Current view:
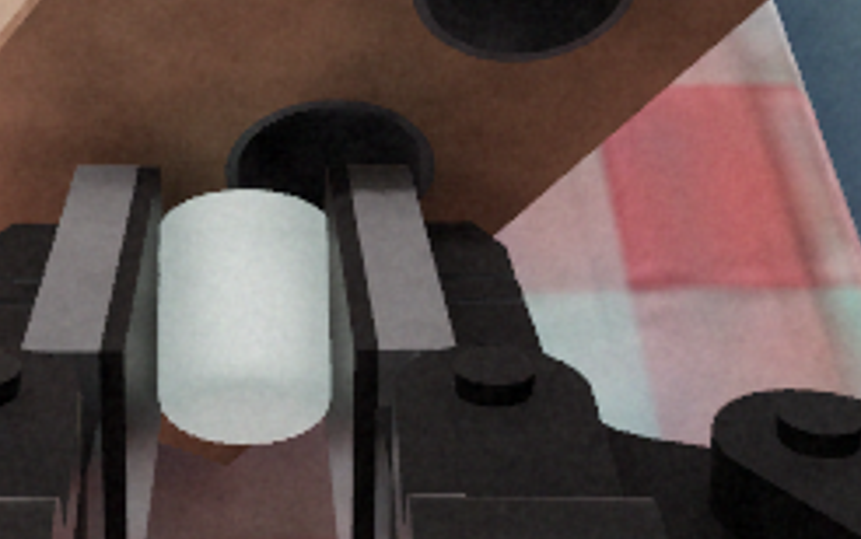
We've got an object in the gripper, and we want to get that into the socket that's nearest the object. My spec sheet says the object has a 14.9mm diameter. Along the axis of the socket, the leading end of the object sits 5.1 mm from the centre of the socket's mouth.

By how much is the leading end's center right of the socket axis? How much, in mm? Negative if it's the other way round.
-7
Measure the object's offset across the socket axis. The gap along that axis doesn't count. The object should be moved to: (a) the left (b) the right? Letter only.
b
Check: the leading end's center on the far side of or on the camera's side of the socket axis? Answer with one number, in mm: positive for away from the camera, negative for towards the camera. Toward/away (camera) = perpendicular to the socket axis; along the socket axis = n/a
2
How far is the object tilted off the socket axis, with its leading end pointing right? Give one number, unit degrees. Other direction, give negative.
2
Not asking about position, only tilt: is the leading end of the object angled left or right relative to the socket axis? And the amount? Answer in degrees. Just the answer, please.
right, 2 degrees
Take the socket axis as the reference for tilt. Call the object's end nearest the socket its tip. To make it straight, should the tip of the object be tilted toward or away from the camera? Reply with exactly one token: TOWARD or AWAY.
AWAY
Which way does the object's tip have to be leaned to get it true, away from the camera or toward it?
Away
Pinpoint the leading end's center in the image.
(246, 233)
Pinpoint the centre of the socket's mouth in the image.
(330, 171)
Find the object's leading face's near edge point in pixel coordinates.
(243, 187)
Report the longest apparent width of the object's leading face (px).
179 px
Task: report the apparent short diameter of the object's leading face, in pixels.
88 px
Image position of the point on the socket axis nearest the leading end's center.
(332, 218)
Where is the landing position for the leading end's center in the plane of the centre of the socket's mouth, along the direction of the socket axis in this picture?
(246, 186)
